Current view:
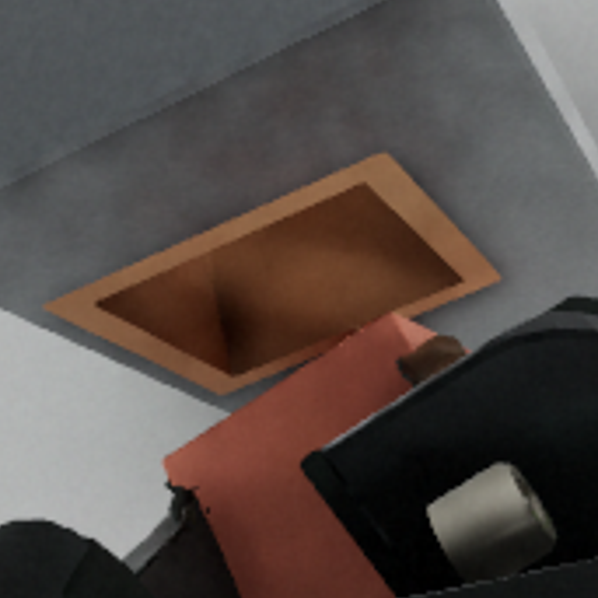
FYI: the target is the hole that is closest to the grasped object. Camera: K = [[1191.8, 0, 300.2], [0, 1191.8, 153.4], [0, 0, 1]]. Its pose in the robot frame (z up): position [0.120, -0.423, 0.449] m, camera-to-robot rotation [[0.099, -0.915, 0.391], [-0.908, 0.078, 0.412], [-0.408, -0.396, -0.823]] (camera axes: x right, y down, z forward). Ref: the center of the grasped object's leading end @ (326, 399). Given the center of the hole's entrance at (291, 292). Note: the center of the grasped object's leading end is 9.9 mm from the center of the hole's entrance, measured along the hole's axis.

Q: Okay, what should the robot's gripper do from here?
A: Swing the grasped object's rear end 12 degrees left and 3 degrees toward the camera, pivoting on its leading end. Shift the grasped object 0.9 mm left and 14.3 mm toward the camera. Then slide it straight in.
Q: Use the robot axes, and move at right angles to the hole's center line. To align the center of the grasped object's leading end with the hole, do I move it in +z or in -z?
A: +z
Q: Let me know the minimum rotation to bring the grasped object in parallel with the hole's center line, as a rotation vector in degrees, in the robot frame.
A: [-2, 6, -10]
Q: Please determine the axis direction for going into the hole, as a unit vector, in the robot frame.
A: [0.93, 0.36, 0.00]
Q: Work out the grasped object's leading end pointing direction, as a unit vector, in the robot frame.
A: [0.85, 0.52, 0.12]
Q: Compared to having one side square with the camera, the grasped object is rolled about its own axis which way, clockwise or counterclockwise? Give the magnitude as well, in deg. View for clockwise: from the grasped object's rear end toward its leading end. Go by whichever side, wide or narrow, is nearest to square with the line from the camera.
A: Counterclockwise, 17 degrees
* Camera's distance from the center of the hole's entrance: 15.2 cm
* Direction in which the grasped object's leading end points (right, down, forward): [-0.44, -0.78, 0.45]
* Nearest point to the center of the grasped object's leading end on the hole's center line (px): (309, 363)
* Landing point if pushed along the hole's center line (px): (308, 332)
